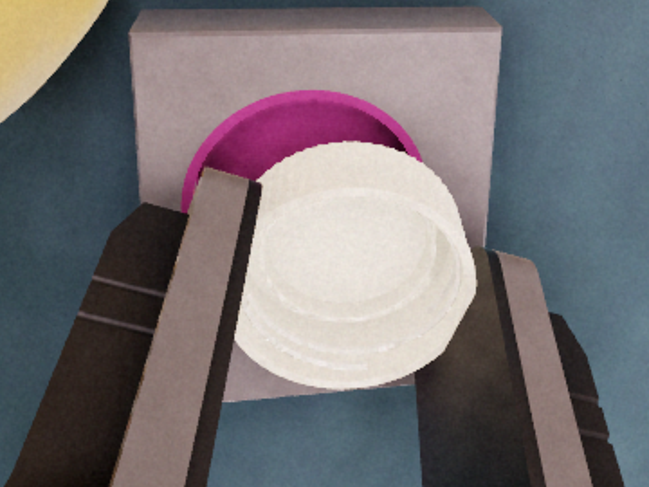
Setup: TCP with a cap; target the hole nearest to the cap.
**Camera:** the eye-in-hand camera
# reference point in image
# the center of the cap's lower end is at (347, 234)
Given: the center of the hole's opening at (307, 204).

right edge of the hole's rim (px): (417, 185)
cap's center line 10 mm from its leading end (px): (349, 290)
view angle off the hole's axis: 30 deg
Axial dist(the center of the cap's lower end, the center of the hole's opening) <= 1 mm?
no
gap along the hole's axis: 0.0073 m
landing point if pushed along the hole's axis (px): (342, 204)
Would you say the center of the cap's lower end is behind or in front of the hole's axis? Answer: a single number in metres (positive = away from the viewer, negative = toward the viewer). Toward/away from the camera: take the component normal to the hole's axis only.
0.0010
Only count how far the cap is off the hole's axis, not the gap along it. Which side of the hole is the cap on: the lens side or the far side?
the far side
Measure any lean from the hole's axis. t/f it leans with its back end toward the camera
false
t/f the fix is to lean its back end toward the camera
true
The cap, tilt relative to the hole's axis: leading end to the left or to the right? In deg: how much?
right, 5 deg
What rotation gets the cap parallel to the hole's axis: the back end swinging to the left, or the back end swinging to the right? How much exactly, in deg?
right, 5 deg
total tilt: 8 deg
